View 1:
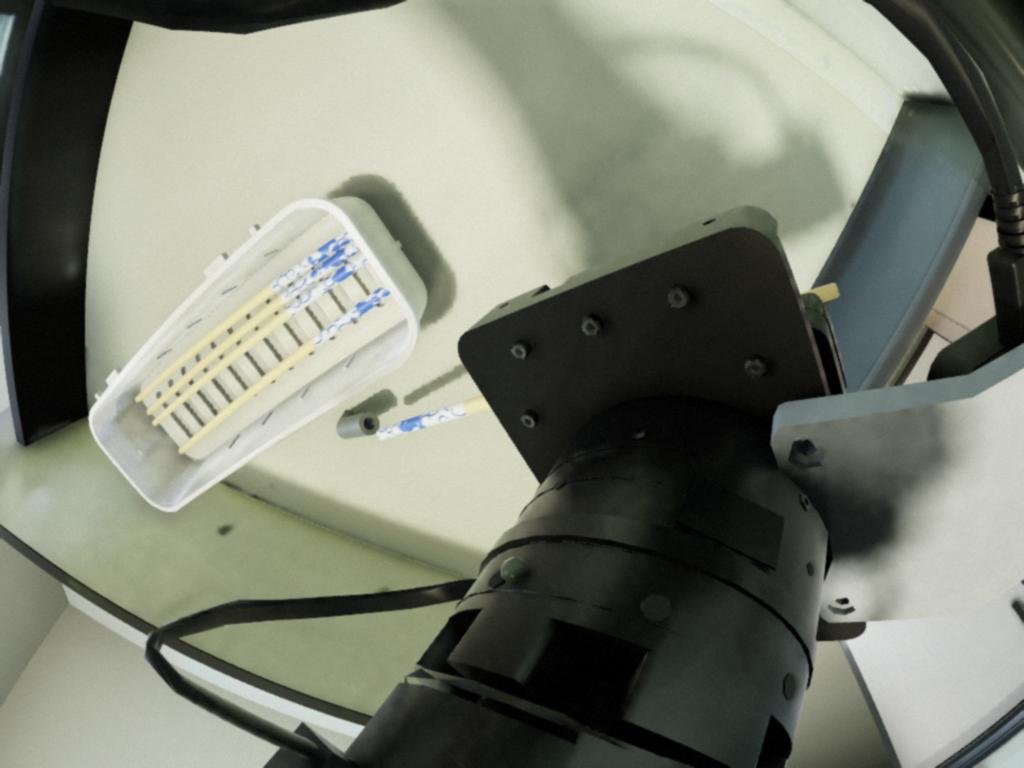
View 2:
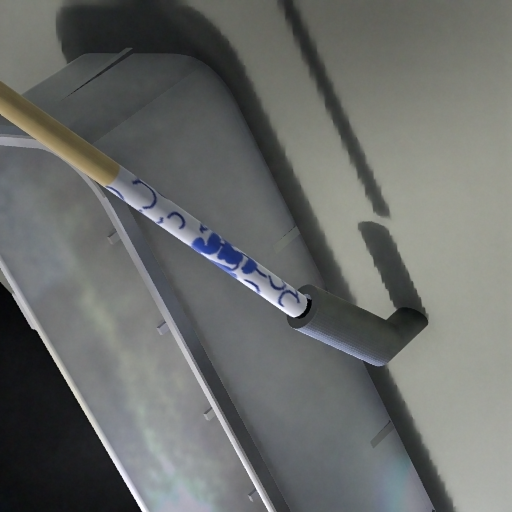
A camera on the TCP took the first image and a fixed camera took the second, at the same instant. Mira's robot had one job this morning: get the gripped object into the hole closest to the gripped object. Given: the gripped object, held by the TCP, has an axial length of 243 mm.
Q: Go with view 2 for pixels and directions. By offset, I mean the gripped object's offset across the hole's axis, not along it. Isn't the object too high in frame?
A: No
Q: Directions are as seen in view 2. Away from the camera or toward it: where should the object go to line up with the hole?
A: Away from it
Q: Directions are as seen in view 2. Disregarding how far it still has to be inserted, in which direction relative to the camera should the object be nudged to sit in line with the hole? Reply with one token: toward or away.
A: away
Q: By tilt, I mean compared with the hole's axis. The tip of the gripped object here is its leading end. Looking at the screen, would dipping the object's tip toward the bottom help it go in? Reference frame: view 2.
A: No
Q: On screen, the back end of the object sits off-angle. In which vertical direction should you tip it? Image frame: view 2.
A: Down
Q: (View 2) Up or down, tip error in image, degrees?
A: Down 8.2°
